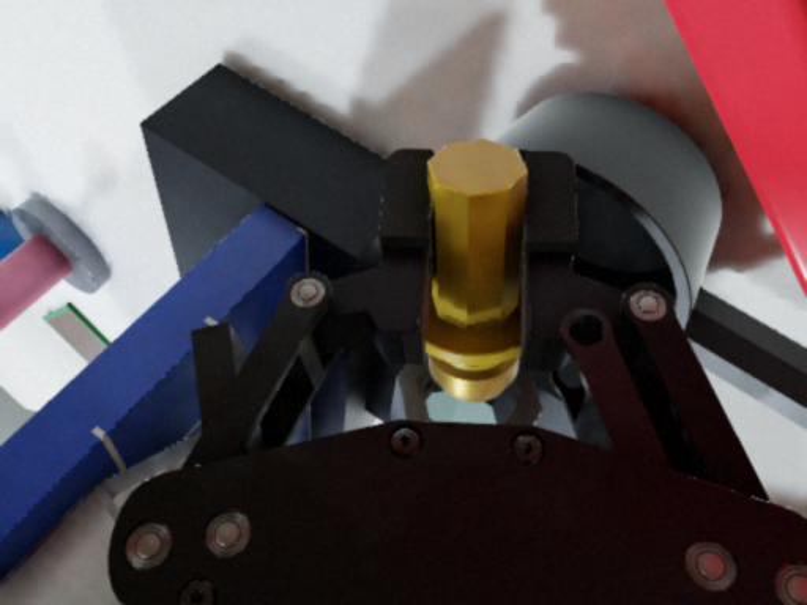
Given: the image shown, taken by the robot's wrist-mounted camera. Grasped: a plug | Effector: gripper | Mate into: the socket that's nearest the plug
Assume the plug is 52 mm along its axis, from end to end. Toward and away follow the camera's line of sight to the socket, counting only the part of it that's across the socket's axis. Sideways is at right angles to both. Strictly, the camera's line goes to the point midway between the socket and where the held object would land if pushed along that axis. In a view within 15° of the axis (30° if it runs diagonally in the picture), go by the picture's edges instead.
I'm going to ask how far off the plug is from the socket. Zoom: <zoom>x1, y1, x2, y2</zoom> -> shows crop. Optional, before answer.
<zoom>327, 60, 807, 540</zoom>
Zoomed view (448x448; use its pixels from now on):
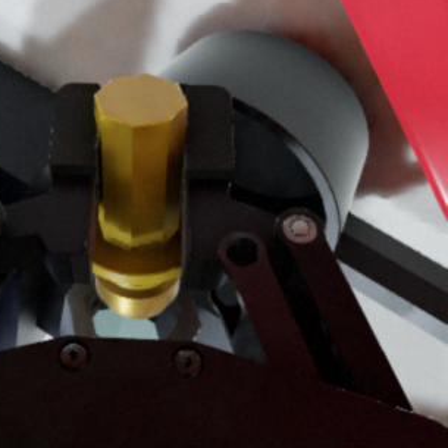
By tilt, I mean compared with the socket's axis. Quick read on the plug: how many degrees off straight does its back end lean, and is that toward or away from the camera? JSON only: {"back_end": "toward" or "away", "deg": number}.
{"back_end": "away", "deg": 9}
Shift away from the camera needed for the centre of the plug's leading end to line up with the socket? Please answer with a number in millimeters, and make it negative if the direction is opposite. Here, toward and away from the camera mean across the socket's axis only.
-1.9
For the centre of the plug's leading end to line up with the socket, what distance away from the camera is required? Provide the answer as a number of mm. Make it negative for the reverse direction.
-1.9
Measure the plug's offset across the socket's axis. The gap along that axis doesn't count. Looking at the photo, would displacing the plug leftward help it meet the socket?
No
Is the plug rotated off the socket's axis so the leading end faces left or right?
Right
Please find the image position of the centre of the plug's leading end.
[136, 293]
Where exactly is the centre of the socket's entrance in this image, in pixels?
[134, 309]
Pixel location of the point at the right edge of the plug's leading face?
[172, 302]
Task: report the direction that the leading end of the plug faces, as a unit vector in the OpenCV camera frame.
[0.05, 0.71, 0.70]
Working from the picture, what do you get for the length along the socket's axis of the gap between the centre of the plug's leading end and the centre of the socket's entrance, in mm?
3.6
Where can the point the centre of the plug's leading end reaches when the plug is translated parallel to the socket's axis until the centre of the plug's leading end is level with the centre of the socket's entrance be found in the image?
[134, 301]
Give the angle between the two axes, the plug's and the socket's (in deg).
15
